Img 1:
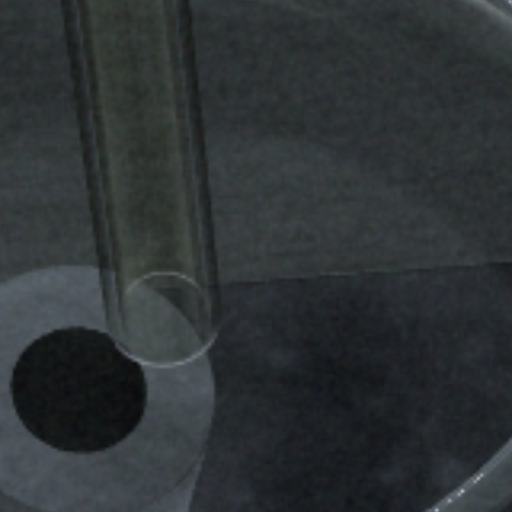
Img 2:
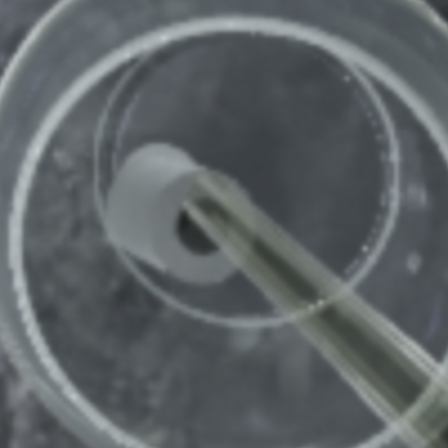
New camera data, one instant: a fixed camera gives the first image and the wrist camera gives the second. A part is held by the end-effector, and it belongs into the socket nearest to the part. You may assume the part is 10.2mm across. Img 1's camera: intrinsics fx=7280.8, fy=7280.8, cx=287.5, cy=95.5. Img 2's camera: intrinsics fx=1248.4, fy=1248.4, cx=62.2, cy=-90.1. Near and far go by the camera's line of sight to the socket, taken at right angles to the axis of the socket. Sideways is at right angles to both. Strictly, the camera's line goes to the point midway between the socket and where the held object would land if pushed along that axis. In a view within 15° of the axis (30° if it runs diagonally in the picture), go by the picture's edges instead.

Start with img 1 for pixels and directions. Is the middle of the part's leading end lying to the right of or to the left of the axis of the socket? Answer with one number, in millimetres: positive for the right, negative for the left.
5.5
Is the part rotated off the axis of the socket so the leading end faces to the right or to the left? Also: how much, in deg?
9 degrees right
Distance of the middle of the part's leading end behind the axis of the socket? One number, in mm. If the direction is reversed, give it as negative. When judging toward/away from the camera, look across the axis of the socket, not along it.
5.1
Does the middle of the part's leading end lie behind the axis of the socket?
yes
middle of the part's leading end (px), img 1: (164, 315)
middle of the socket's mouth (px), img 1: (78, 389)
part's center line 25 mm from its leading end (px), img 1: (149, 193)
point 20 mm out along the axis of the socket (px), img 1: (103, 298)
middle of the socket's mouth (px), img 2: (203, 226)
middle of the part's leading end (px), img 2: (206, 196)
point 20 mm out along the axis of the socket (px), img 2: (234, 238)
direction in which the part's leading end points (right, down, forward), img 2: [-0.16, -0.03, 0.99]
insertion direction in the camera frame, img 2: [-0.20, 0.13, 0.97]
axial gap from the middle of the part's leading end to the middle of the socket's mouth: 8.9 mm
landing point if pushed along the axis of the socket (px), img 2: (193, 193)
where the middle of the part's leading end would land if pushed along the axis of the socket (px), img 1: (152, 355)
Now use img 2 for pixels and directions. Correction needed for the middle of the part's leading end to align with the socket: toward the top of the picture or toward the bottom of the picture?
down
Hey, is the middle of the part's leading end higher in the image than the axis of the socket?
yes
